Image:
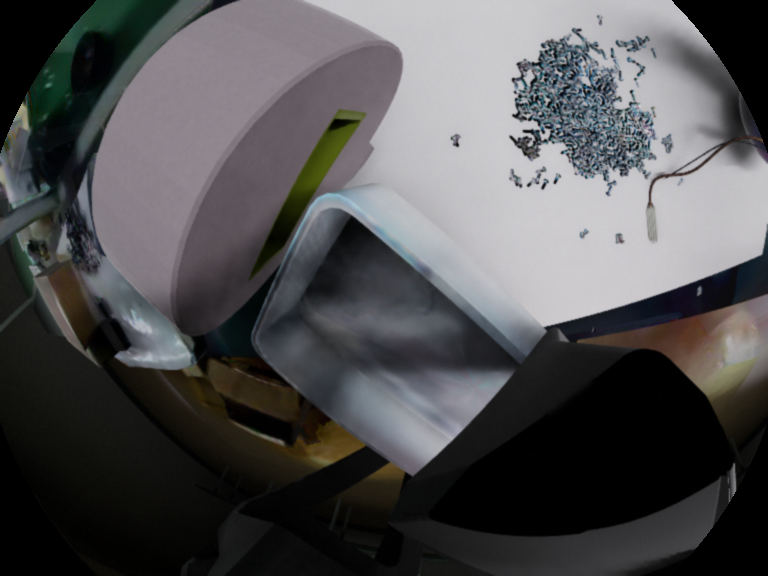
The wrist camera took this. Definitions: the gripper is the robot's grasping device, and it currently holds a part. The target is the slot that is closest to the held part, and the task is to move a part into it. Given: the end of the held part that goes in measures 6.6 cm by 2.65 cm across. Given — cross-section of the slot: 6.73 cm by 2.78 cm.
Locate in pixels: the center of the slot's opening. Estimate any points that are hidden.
[301, 197]
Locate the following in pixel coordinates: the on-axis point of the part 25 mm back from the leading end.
[361, 320]
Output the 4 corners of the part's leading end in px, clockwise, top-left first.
[318, 190], [368, 180], [292, 305], [249, 340]
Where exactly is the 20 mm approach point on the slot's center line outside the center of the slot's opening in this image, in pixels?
[344, 229]
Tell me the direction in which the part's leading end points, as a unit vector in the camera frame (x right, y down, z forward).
[-0.76, -0.65, 0.00]
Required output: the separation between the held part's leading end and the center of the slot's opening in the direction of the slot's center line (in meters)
0.0166 m
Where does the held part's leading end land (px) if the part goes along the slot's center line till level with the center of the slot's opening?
[258, 235]
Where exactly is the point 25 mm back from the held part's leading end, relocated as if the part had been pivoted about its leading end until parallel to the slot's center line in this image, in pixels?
[365, 313]
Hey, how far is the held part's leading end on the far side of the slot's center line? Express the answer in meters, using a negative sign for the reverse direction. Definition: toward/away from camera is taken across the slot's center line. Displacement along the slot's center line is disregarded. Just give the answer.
-0.0165
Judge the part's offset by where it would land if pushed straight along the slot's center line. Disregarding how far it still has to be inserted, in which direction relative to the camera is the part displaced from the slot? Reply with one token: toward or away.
toward
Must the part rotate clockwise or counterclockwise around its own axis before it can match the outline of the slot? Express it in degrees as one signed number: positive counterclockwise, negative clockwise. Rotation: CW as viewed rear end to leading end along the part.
0
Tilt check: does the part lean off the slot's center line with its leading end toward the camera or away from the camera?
away
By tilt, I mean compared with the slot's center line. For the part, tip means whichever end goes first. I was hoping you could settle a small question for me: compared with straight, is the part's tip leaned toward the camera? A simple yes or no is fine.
No
